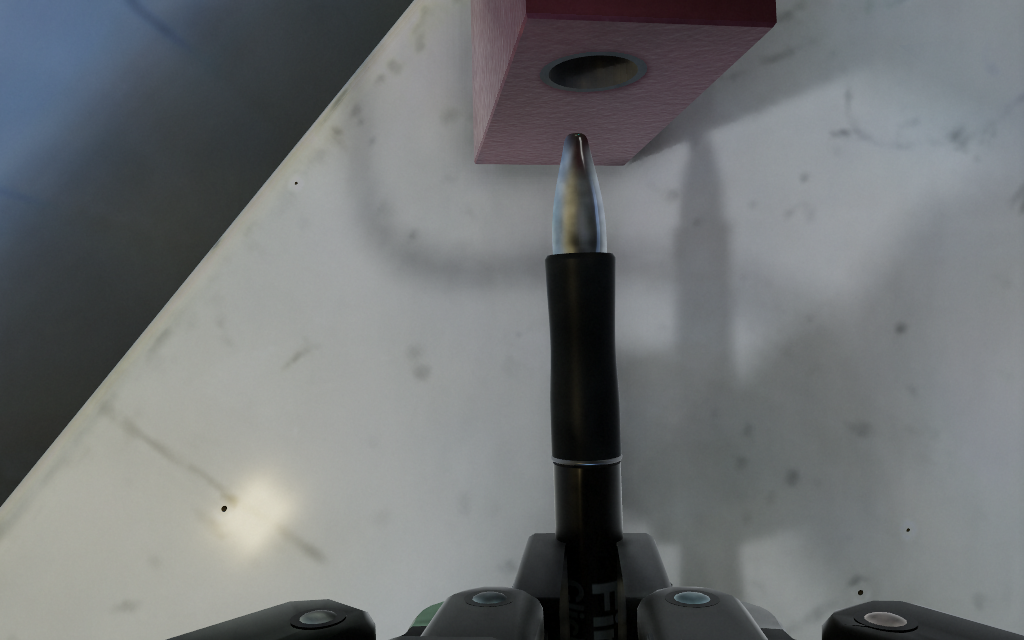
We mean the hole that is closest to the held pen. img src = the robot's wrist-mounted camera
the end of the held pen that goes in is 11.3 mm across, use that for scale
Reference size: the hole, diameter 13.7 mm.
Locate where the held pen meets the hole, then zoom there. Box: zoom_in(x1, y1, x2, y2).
zoom_in(380, 0, 830, 450)
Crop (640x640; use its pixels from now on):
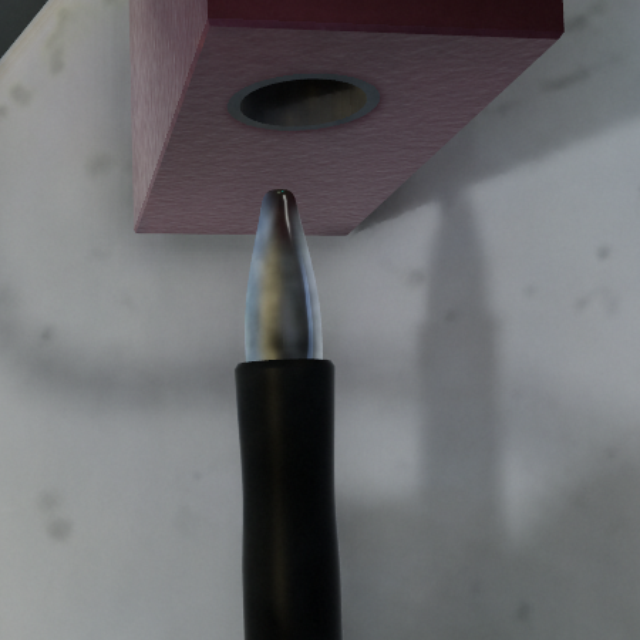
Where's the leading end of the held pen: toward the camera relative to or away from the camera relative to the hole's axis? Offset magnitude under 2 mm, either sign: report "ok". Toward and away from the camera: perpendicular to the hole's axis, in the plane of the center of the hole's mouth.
away
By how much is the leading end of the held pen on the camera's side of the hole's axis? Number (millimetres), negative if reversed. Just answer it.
-4.0
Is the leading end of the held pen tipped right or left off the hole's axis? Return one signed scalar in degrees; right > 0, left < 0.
-1
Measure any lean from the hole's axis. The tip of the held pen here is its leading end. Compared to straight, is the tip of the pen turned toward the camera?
Yes
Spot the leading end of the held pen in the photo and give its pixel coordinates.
[278, 191]
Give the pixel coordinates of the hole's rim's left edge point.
[239, 107]
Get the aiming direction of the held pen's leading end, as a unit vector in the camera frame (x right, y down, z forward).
[-0.04, -1.00, -0.01]
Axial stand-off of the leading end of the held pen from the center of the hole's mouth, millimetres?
8.3 mm
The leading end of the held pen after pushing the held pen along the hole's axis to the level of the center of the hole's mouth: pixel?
[276, 118]
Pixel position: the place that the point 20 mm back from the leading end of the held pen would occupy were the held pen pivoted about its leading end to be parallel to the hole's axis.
[283, 369]
